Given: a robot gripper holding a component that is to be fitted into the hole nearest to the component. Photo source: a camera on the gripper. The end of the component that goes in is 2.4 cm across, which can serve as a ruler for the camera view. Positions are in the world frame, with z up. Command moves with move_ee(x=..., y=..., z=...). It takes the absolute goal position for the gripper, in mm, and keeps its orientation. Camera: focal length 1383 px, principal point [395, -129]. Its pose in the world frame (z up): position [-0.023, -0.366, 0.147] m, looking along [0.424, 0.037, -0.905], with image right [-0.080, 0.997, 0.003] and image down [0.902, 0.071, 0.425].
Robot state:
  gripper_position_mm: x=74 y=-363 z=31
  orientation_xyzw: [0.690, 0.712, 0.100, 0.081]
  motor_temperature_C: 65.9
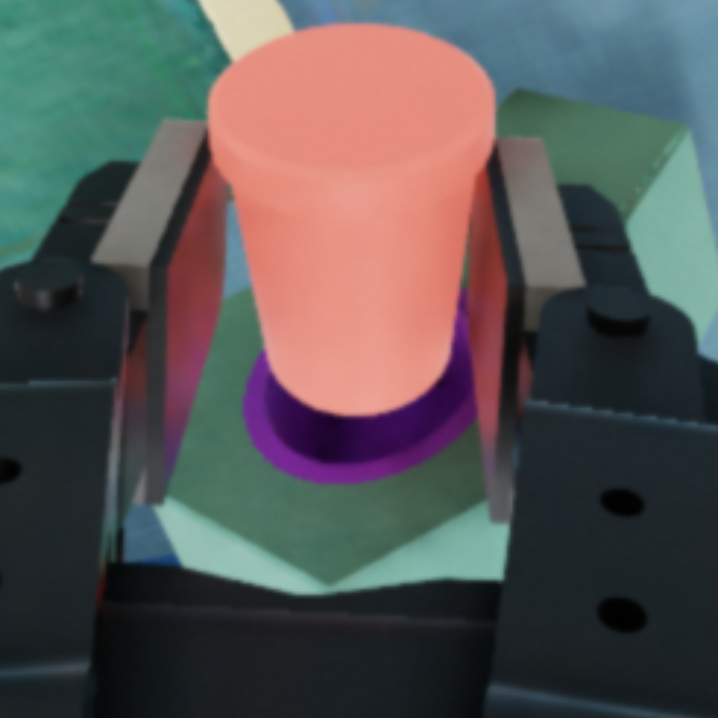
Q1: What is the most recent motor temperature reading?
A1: 65.9 C
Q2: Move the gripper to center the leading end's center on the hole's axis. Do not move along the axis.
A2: move_ee(x=75, y=-366, z=20)
